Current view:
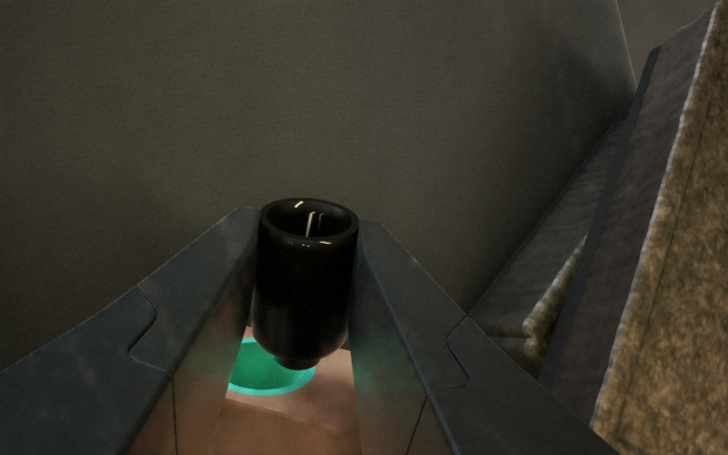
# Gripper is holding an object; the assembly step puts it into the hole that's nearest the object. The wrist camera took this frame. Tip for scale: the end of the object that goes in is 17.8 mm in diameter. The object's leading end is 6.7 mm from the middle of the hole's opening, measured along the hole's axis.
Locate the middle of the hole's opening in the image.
(260, 364)
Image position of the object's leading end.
(296, 356)
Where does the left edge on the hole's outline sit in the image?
(214, 361)
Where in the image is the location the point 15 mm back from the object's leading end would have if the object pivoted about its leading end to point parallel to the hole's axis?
(304, 285)
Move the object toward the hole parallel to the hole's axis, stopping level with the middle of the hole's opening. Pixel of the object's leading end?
(293, 386)
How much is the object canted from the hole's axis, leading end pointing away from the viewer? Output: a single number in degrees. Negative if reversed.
6
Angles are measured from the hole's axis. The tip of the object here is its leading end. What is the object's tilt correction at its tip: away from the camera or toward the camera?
The tip needs 6° toward the camera.
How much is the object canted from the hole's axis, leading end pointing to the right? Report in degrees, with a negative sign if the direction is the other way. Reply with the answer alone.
1
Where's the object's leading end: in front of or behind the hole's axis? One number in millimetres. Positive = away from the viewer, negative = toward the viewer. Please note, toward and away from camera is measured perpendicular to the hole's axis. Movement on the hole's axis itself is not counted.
-7.4
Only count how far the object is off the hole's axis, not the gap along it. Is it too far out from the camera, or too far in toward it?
Too far in toward the camera, 7.4 mm.
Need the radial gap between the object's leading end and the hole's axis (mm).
10.1
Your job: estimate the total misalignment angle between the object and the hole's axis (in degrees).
6
